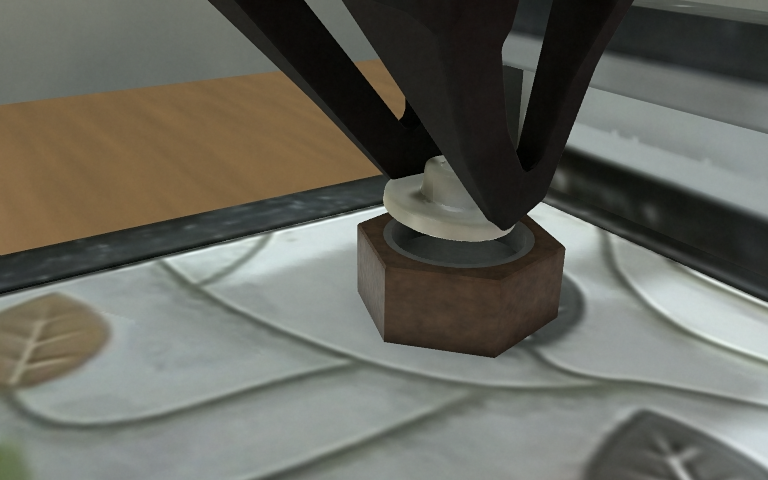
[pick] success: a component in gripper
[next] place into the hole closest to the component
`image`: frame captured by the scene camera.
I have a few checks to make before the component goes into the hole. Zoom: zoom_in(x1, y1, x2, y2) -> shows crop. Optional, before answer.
zoom_in(310, 20, 640, 350)
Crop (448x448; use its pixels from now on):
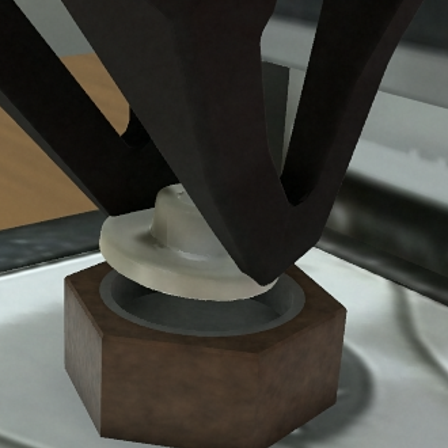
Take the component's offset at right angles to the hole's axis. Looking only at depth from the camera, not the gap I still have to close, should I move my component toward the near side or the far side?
Toward the far side.
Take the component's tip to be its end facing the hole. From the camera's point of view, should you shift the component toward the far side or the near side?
The far side
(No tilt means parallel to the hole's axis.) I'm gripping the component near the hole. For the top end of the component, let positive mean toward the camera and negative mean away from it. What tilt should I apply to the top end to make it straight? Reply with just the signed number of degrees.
-2
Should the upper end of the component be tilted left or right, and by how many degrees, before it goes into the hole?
Left, 8 degrees
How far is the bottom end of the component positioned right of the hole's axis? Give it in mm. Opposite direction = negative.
-2.5
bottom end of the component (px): (188, 261)
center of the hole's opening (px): (201, 290)
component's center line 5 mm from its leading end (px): (193, 233)
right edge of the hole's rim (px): (293, 295)
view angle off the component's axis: 66°
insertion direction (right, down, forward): [-0.01, 0.91, 0.42]
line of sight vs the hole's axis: 66°
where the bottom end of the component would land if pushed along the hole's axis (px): (186, 299)
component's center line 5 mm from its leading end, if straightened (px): (189, 233)
